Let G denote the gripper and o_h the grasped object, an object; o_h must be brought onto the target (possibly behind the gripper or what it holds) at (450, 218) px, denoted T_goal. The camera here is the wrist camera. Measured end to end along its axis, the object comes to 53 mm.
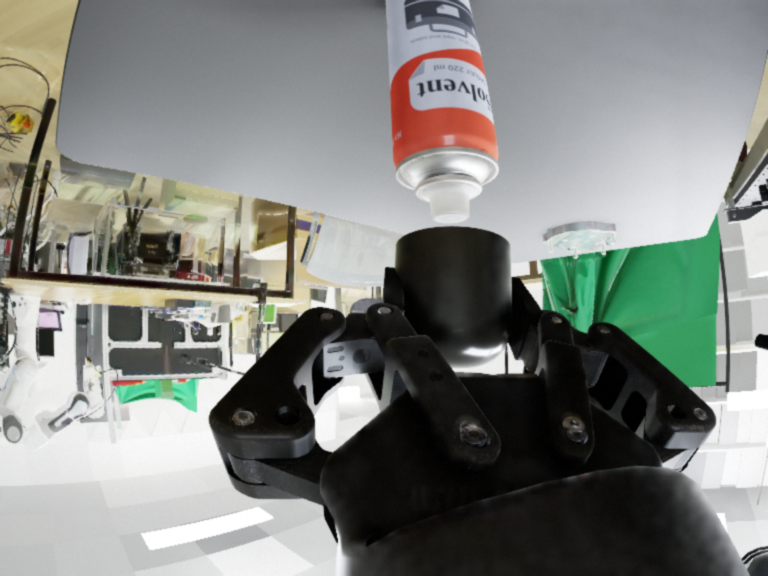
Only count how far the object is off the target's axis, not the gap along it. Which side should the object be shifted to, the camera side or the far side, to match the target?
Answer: The far side, 3.8 mm.
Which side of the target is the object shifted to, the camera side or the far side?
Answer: The camera side, 3.8 mm.
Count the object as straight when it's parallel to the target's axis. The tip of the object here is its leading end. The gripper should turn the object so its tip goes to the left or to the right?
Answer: So the tip goes to the left.
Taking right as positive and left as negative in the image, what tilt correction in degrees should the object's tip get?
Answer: -3.6°
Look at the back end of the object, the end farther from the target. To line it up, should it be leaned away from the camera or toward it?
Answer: Away
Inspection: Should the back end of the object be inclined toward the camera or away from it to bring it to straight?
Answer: The back end should be inclined 8.0° away from the camera.
